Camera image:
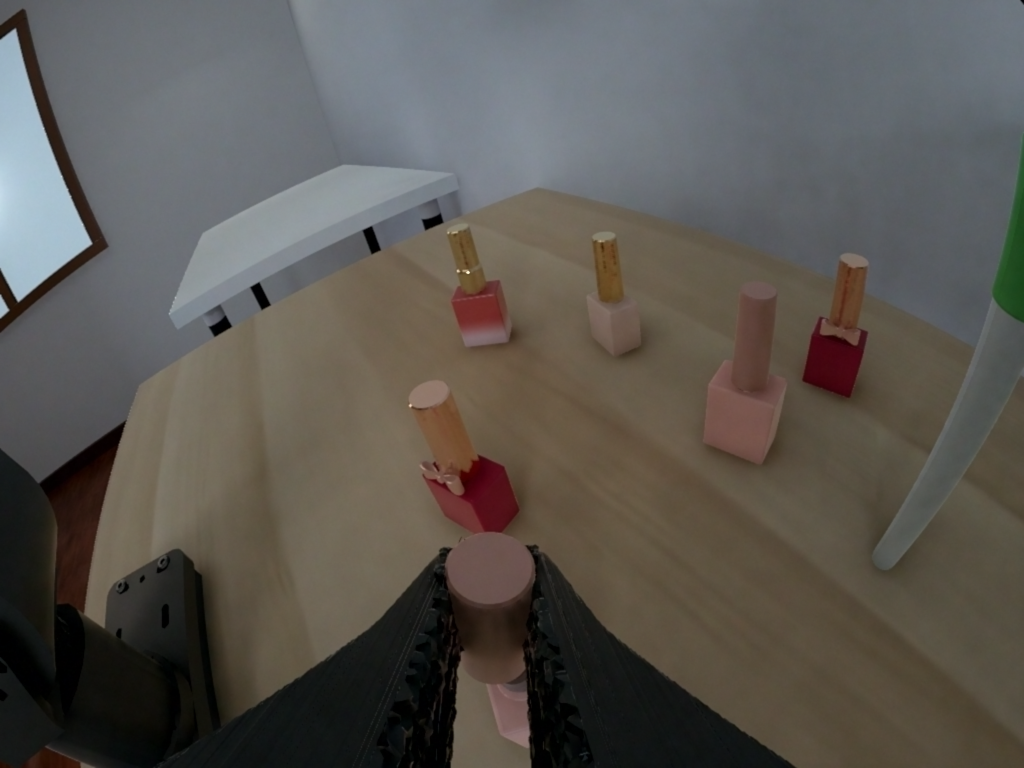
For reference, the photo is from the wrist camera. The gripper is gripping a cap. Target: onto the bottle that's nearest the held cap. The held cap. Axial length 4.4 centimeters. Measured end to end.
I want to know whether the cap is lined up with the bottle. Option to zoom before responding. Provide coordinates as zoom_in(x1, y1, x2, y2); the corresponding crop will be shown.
zoom_in(410, 570, 560, 720)
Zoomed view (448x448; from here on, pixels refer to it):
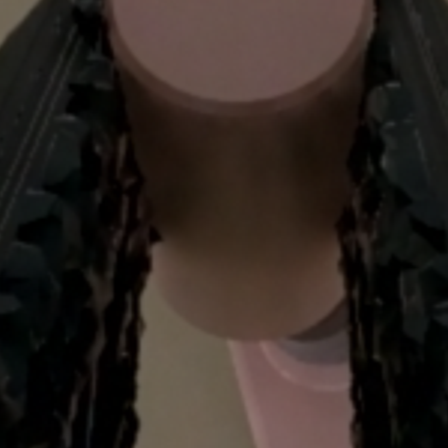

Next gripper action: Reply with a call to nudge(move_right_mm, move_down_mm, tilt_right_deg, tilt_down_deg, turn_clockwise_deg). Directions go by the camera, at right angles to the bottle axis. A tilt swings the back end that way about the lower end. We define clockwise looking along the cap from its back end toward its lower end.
nudge(1.9, 0.5, -13, 2, 0)

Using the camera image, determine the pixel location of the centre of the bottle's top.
[308, 291]

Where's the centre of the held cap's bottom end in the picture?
[252, 246]

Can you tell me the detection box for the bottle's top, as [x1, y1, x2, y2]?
[253, 240, 364, 343]

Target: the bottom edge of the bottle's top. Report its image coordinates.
[308, 344]

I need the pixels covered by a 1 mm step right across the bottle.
11.0

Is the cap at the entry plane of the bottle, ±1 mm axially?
no

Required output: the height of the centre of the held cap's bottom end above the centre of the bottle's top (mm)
13.0 mm

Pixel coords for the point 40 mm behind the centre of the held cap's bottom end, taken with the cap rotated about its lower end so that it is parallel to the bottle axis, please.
[85, 43]

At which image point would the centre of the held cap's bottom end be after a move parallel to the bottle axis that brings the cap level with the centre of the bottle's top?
[287, 287]
